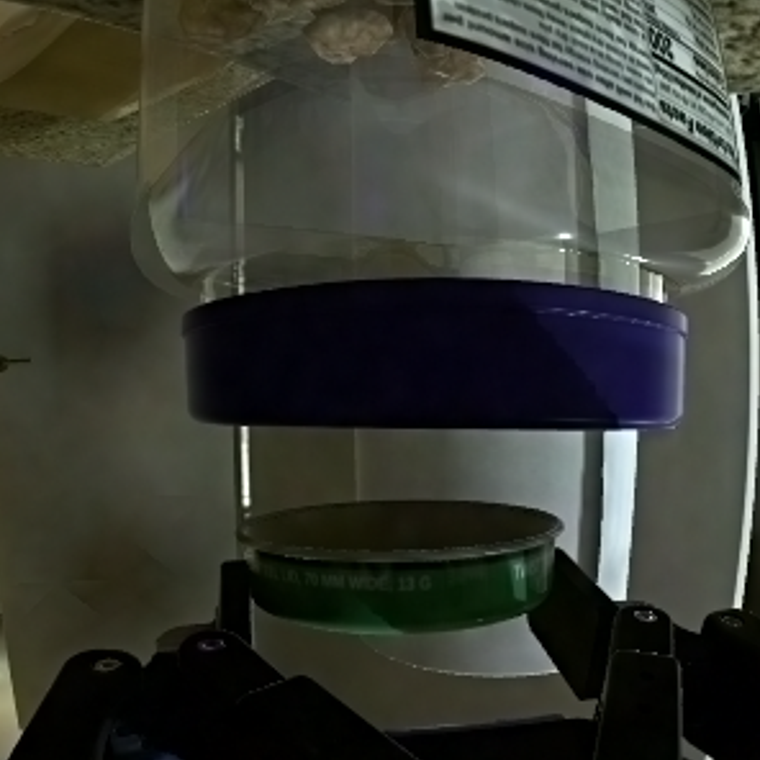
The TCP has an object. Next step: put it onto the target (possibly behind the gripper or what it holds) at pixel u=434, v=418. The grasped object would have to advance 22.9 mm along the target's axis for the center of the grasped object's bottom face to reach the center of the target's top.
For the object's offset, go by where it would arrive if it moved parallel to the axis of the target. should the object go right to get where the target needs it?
yes
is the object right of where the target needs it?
no
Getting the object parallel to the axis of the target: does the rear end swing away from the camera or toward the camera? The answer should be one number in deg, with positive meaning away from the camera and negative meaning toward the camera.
+1
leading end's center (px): (399, 519)
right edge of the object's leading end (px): (560, 517)
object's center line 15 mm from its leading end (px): (400, 583)
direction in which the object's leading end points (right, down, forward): [-0.04, -0.99, -0.15]
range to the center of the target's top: 16.4 cm
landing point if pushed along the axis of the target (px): (399, 419)
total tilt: 2°
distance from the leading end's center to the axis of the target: 11.4 mm
